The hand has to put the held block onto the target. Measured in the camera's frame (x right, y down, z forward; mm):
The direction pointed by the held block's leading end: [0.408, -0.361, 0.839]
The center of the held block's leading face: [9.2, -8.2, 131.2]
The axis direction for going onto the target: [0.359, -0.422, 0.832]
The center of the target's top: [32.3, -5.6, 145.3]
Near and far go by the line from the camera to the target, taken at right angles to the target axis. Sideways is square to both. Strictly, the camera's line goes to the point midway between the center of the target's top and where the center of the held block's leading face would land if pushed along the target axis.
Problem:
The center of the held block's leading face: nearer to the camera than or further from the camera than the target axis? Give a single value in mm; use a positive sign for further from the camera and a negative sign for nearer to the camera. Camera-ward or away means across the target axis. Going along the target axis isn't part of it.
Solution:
-0.5
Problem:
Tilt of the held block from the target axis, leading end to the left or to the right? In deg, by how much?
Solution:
right, 4.2°
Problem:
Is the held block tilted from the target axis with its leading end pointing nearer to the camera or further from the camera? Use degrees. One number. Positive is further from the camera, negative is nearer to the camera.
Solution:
+1.7
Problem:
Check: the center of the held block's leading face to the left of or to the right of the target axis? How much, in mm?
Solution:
left, 19.5 mm
